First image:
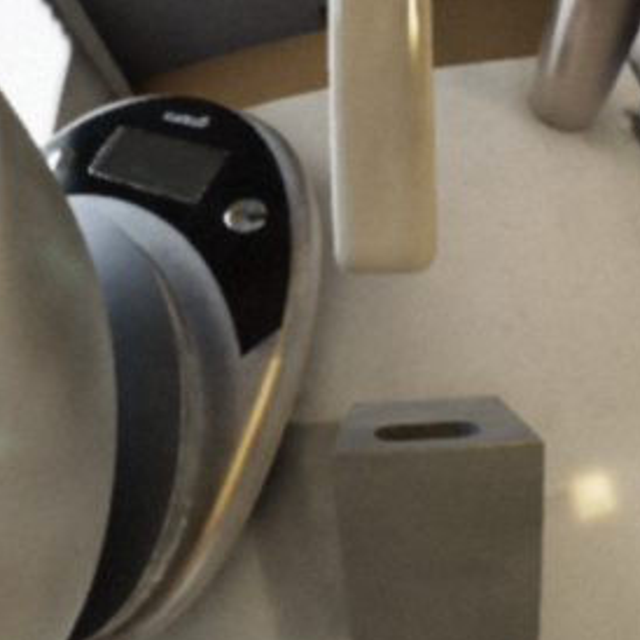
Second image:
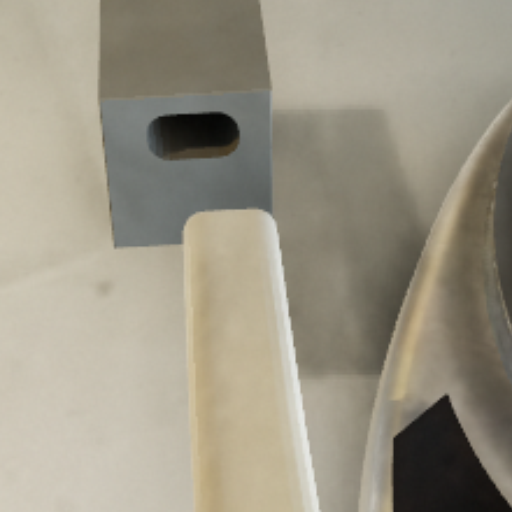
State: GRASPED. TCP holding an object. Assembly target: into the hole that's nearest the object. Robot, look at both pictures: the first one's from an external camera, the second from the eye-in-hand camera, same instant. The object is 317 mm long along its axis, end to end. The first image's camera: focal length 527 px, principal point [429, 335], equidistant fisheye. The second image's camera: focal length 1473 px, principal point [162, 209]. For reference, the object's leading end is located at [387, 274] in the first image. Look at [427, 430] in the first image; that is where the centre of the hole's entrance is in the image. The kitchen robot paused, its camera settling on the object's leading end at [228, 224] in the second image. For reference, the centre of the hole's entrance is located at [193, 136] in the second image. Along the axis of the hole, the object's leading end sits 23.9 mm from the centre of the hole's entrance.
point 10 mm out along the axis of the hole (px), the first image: [424, 366]
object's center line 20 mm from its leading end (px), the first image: [381, 139]
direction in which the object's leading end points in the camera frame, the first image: [0.03, 0.97, 0.25]
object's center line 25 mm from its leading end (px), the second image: [237, 310]
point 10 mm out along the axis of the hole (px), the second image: [195, 172]
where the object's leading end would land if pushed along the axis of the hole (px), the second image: [220, 134]
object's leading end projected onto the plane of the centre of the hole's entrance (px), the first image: [395, 432]
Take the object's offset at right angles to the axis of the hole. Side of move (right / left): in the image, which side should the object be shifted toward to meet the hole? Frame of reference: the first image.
Right
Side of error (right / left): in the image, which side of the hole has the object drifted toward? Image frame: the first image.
Left
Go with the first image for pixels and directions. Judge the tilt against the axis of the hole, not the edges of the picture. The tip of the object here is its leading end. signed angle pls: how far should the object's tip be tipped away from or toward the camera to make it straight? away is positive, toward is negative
-10°
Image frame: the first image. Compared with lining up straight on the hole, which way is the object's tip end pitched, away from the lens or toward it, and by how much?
Away from the lens, 10°
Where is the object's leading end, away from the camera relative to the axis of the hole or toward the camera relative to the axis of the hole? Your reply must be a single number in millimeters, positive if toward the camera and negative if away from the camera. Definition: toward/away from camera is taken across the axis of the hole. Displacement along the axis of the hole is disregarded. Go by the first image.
0.1
